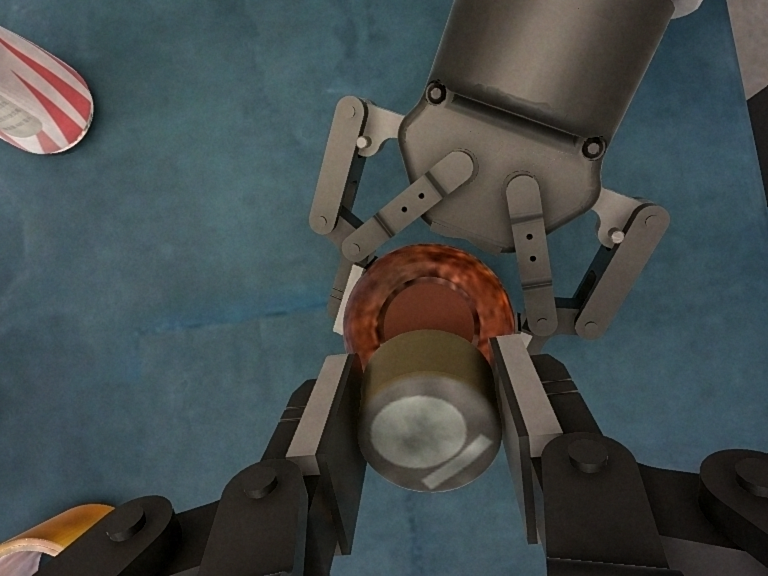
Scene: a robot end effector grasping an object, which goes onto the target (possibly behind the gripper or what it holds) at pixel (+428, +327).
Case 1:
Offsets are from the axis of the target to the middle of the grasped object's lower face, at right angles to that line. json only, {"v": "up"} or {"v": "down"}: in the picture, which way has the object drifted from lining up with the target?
{"v": "down"}
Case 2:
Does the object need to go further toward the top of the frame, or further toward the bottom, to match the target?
Further toward the top
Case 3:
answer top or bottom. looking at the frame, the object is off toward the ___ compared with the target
bottom
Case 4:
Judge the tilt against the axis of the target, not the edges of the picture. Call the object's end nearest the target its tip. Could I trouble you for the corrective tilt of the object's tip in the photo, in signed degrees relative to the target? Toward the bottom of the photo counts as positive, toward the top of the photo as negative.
+26.8°
